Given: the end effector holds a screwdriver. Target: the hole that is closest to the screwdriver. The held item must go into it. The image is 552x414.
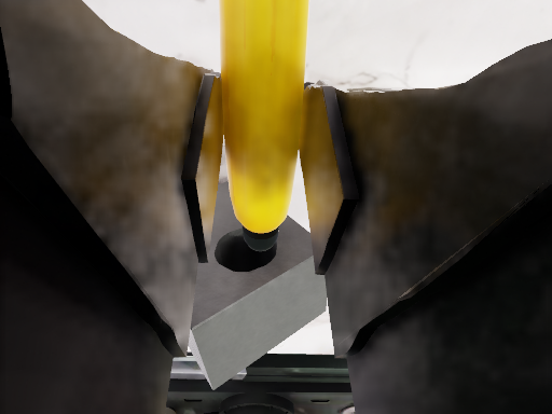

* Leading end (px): (260, 242)
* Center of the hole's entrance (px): (246, 247)
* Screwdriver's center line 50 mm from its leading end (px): (262, 116)
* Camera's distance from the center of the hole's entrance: 13.0 cm
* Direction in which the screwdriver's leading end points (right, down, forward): [-0.04, 0.71, 0.71]
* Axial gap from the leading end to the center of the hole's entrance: 0.57 cm
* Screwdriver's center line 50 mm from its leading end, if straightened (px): (244, 105)
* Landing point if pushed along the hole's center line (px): (261, 253)
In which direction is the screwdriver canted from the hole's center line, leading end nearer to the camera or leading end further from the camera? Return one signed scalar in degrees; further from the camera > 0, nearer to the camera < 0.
8
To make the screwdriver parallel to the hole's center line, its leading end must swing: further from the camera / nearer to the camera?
Nearer
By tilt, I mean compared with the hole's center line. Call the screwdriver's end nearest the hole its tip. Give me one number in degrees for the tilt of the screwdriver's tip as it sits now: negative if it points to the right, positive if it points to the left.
+5°
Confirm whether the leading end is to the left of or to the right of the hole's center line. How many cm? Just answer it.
Right, 0.55 cm
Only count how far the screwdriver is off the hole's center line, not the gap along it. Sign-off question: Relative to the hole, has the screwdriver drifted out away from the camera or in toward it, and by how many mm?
In toward the camera, 4.3 mm
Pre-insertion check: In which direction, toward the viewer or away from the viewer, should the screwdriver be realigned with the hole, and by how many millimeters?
Away from the viewer, 4.3 mm
